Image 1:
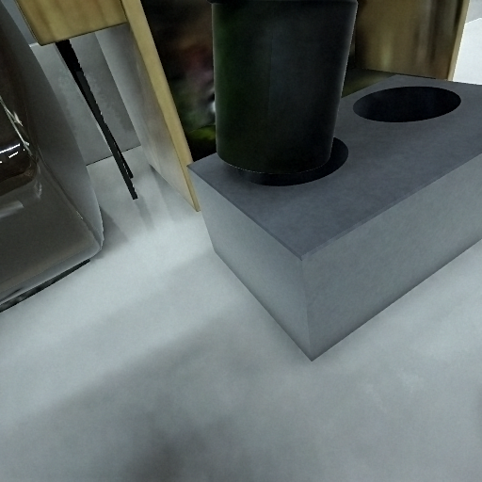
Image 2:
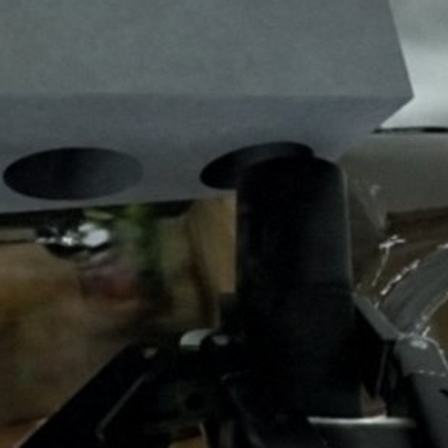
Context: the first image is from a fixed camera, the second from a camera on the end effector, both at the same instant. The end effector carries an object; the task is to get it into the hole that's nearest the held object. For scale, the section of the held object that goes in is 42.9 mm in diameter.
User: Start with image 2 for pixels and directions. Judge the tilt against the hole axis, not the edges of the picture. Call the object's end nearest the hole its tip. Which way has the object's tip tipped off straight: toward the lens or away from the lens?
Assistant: Away from the lens, by 8°.
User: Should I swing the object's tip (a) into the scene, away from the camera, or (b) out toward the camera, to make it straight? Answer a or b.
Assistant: b
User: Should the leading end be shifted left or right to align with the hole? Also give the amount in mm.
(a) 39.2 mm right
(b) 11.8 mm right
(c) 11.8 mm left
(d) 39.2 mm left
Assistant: c
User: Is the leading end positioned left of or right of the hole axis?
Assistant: right
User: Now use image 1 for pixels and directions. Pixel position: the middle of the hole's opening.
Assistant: [290, 156]
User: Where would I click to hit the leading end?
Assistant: [272, 151]
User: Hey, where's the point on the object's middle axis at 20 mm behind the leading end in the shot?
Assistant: [276, 95]
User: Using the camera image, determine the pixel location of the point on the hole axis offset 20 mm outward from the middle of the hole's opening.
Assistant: [285, 107]
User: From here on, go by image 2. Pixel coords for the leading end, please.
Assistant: [289, 181]
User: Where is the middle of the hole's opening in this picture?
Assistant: [256, 168]
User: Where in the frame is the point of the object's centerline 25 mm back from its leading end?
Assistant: [291, 242]
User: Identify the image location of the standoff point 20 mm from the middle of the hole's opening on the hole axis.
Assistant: [266, 216]
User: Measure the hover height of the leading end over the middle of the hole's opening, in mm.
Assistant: 8.0
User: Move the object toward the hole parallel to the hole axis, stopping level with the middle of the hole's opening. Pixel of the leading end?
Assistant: [285, 162]
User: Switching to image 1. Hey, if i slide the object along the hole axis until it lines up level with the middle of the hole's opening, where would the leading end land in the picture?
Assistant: [275, 170]
